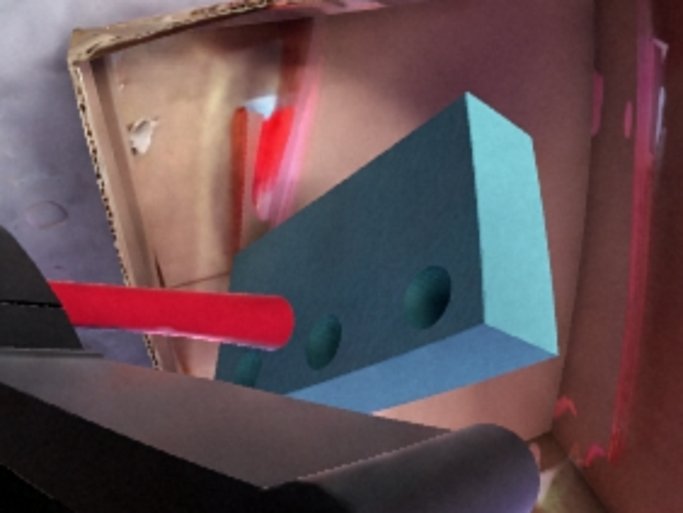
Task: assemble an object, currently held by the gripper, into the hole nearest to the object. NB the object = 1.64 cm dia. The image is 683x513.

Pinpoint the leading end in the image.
[273, 322]
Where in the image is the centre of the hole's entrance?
[323, 342]
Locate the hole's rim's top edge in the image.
[333, 315]
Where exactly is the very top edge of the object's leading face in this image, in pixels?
[279, 296]
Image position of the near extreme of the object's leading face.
[293, 327]
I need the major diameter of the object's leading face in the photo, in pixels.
54
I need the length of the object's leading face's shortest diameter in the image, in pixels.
38
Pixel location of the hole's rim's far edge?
[308, 337]
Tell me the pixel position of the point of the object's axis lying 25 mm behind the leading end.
[209, 319]
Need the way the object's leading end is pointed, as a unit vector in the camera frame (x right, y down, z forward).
[0.76, 0.17, 0.62]
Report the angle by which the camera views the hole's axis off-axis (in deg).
57
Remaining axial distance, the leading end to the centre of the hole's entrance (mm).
20.4 mm
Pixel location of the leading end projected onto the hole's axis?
[270, 323]
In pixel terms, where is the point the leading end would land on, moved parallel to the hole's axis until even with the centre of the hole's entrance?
[327, 342]
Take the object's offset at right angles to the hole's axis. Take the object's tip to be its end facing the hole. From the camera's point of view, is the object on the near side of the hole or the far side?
The near side.
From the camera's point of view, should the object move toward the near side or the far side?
Toward the far side.
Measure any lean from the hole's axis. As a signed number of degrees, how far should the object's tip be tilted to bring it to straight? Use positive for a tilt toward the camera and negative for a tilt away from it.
+18°
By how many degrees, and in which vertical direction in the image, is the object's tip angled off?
12° up
